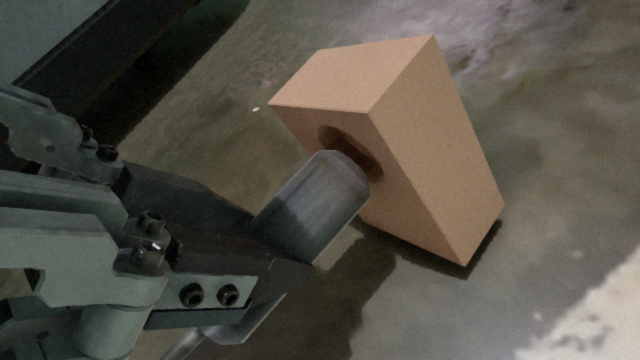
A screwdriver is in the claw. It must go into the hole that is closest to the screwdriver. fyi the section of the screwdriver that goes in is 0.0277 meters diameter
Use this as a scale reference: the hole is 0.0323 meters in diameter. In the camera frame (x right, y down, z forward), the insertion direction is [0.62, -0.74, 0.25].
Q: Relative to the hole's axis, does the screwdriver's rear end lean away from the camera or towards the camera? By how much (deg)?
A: 5 degrees away

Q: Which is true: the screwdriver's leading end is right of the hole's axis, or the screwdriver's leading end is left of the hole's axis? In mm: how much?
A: 3.3 mm right

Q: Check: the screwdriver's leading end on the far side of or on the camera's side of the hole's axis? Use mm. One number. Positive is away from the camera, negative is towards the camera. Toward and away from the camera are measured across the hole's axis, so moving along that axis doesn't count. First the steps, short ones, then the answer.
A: Leading end at (350, 167), hole at (349, 155)
Gap along the axis ≈ 2.2 mm
Pushed straight in, it lands at (354, 163)
Its miss has a component of 3.2 px away from the camera
Scale that way ≈ 0.9 px/mm
Offset = 3.2 / 0.9 = 3.6 mm
=> 3.6
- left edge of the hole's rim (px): (316, 128)
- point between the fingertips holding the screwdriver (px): (289, 252)
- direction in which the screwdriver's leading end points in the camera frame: [0.68, -0.71, 0.17]
